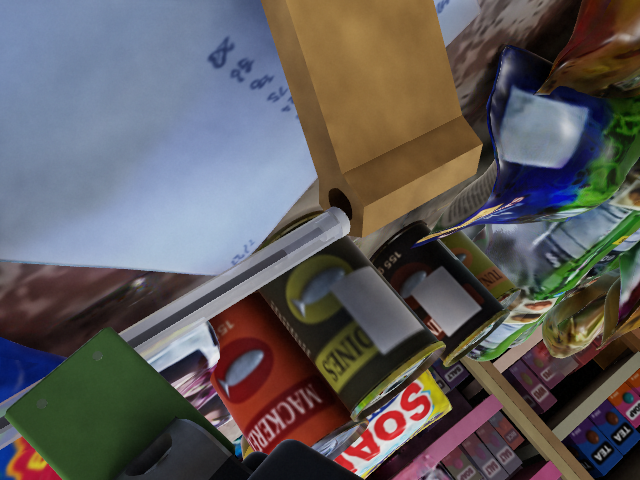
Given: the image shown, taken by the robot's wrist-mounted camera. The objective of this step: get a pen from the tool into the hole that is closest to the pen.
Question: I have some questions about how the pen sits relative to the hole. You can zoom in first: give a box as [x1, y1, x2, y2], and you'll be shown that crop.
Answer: [230, 150, 400, 320]
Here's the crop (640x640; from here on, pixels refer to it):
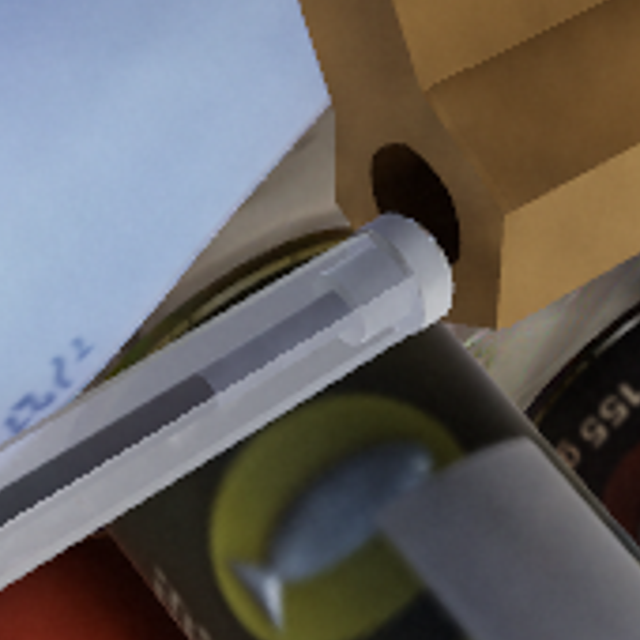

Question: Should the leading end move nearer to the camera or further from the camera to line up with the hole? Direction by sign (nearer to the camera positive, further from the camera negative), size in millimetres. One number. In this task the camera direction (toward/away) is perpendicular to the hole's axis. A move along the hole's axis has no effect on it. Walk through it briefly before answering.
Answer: Leading end at (420, 260), hole at (414, 207)
Gap along the axis ≈ 2.6 mm
Pushed straight in, it lands at (450, 244)
Its miss has a component of 14.1 px nearer to the camera
Scale that way ≈ 7.66 px/mm
Offset = 14.1 / 7.66 = 1.8 mm
Answer: -1.8

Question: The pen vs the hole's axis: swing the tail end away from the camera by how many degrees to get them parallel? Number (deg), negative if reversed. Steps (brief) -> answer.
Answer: If it were straight, the pen would be seen about 60° from end-on
It's seen about 61° from end-on
Its tail end leans 61 - 60 = 1° further from the camera, so its leading end points nearer to the camera
Answer: -1

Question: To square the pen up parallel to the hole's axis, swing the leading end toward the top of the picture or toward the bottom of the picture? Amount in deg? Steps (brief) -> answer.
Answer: Leading end at (420, 260)
20 mm back along its center line: (178, 407)
If it were straight, that would be at (173, 393)
The difference has a component of 14.9 px toward the bottom of the picture
At about 16.13 px/mm, that's 14.9 / 16.13 = 0.9 mm
Its tail end leans asin(0.9 / 20) = 3° that way, so its leading end points toward the top of the picture
Answer: Down, 3 deg
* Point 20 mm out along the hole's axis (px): (172, 334)
